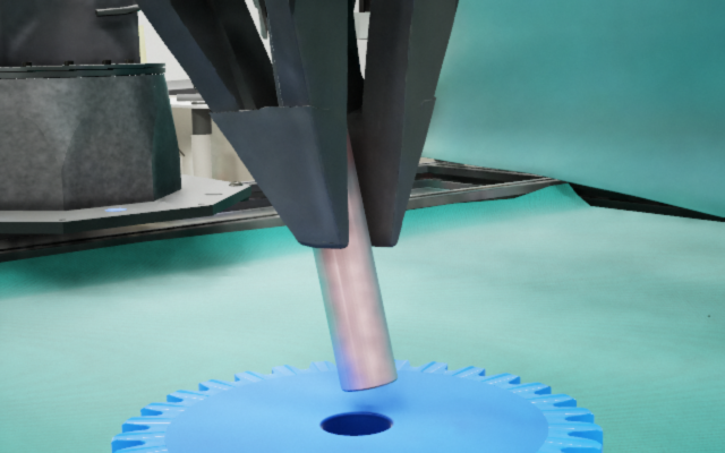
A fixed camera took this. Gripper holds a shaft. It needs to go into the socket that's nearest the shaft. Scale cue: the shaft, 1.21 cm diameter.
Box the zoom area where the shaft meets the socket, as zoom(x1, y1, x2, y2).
zoom(260, 163, 550, 453)
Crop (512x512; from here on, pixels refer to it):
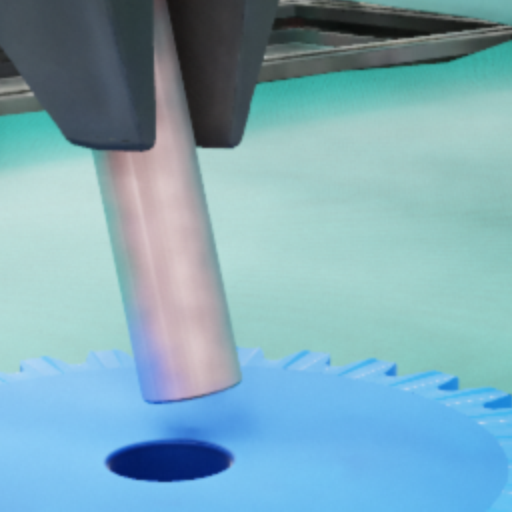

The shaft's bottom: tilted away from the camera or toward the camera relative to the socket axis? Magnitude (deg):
Toward, 8°

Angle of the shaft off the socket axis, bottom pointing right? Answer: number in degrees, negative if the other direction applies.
10

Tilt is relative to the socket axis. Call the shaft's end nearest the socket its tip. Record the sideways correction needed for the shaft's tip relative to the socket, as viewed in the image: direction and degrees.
Left, 10°

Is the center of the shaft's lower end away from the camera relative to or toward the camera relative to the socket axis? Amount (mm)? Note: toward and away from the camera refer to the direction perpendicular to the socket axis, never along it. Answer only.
Away, 7.5 mm

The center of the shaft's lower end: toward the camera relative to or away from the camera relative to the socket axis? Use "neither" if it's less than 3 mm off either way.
Away

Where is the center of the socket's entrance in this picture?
(169, 459)

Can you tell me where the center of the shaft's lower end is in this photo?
(193, 391)

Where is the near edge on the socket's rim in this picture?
(169, 480)

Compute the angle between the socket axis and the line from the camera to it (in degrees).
71°

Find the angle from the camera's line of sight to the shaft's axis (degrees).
81°

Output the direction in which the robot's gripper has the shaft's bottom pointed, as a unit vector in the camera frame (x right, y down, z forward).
[0.20, 0.98, 0.03]

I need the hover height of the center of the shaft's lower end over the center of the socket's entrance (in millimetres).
5.7 mm

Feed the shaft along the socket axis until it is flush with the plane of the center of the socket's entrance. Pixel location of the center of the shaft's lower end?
(194, 437)

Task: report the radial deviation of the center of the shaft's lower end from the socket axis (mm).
8.1 mm
